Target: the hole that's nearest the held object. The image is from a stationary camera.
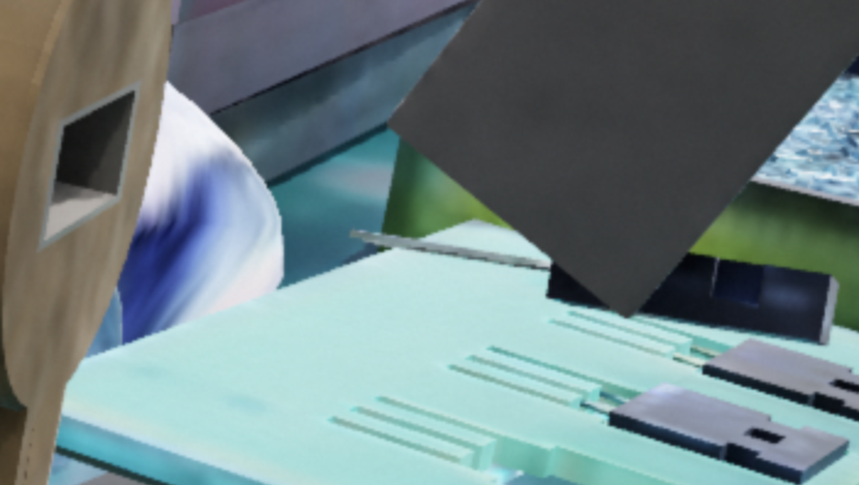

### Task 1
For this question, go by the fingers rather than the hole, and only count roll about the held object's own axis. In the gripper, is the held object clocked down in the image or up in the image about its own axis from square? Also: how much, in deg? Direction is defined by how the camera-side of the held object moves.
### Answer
Up, 16 degrees
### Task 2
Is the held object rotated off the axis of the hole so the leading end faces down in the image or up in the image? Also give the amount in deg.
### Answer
Down, 4 degrees
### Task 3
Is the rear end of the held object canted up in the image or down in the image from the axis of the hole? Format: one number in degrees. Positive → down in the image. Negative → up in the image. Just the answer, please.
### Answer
-4
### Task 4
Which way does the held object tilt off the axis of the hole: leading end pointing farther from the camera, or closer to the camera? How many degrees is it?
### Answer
Farther, 1 degree
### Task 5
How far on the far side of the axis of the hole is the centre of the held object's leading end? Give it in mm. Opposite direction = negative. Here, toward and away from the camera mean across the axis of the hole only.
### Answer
-0.1
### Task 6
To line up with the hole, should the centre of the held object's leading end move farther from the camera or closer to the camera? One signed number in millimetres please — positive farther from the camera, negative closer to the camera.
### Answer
0.1
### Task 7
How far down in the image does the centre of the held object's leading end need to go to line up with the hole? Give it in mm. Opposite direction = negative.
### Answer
-0.8
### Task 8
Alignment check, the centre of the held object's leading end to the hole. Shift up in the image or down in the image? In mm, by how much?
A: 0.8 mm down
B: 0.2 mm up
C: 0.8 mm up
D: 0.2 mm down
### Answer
C
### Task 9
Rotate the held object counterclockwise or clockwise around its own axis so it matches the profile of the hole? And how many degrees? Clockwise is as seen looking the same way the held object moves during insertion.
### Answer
Counterclockwise, 14 degrees
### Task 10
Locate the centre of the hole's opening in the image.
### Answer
(91, 162)
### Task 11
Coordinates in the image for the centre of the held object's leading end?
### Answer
(363, 237)
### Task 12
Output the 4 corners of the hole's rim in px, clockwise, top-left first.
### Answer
(63, 126), (135, 89), (117, 195), (44, 240)
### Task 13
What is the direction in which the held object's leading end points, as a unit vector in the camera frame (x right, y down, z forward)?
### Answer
[-0.96, -0.16, 0.22]
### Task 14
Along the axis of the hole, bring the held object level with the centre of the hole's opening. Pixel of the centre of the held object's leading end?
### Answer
(89, 172)
